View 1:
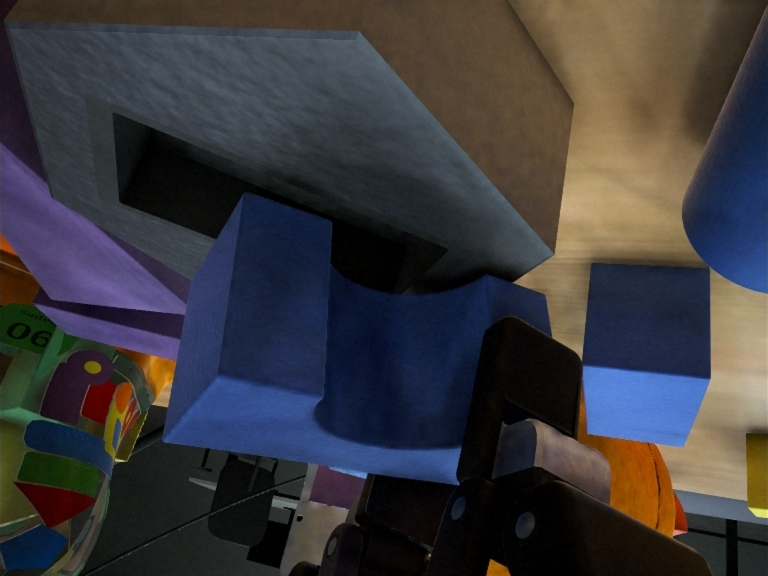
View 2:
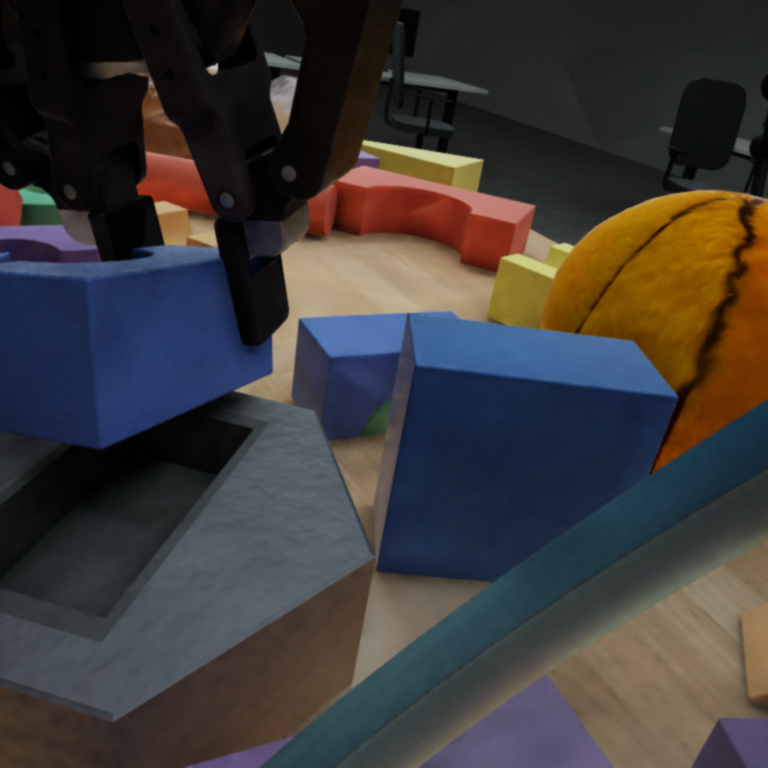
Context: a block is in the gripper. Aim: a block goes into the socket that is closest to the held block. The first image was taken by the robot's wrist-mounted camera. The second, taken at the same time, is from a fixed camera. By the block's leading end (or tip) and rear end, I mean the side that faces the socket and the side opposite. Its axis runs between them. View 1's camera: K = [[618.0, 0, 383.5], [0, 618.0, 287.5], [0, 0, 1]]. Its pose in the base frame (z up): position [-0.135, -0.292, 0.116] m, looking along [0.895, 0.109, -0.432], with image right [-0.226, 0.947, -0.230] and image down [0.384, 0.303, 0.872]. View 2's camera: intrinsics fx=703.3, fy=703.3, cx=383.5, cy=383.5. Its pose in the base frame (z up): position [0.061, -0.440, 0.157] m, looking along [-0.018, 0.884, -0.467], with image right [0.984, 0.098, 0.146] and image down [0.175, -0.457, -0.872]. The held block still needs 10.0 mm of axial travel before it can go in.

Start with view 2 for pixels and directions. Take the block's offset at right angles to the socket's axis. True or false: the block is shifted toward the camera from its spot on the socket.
False
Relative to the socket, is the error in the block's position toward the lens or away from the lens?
Away from the lens
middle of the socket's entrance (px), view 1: (274, 224)
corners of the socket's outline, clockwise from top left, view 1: (112, 111), (450, 249), (389, 305), (118, 202)
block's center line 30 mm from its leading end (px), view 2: (137, 286)
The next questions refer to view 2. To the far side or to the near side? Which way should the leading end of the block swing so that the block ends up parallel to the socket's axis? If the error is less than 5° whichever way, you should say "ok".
far side
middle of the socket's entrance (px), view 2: (119, 485)
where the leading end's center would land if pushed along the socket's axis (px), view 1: (381, 250)
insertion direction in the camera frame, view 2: [-0.15, 0.87, 0.47]
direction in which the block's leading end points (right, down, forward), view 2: [-0.02, 0.96, 0.27]
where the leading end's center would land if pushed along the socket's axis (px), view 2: (145, 428)
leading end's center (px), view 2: (145, 396)
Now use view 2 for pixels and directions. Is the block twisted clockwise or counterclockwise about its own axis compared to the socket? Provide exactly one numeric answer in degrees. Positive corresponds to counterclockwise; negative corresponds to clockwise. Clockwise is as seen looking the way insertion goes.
-9.2
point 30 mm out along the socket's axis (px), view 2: (115, 378)
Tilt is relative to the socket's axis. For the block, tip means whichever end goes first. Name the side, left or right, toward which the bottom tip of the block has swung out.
right
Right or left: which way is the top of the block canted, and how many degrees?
Left, 2.6 degrees
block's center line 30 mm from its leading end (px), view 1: (370, 410)
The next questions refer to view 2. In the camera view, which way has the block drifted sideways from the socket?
To the right
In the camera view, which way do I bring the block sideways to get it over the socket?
To the left
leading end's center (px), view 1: (371, 287)
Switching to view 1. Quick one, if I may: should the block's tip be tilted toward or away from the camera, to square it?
Toward
